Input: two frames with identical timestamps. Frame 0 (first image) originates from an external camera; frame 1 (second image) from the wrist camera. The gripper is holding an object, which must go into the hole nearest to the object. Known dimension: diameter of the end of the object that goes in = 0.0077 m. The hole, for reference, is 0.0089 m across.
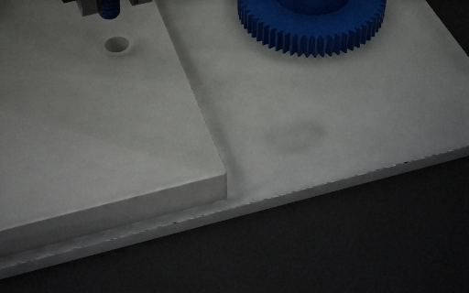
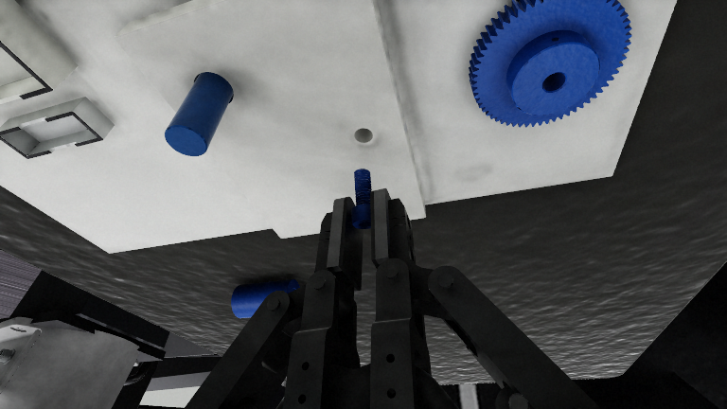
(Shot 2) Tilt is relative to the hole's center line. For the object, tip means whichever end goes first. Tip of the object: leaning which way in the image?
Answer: Left

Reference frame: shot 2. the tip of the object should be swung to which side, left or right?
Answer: right

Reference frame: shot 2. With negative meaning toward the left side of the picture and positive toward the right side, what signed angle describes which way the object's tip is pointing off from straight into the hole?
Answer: -6°

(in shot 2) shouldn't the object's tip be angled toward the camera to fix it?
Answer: no

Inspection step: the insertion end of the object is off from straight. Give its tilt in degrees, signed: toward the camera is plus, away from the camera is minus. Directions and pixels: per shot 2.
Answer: 16°

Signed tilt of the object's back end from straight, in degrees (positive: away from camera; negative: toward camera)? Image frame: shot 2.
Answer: +16°

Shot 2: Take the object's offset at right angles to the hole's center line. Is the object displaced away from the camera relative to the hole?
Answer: Yes

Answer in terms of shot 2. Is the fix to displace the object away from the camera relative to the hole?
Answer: No

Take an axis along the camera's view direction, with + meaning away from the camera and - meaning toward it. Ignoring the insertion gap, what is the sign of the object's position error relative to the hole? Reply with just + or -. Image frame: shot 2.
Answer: +
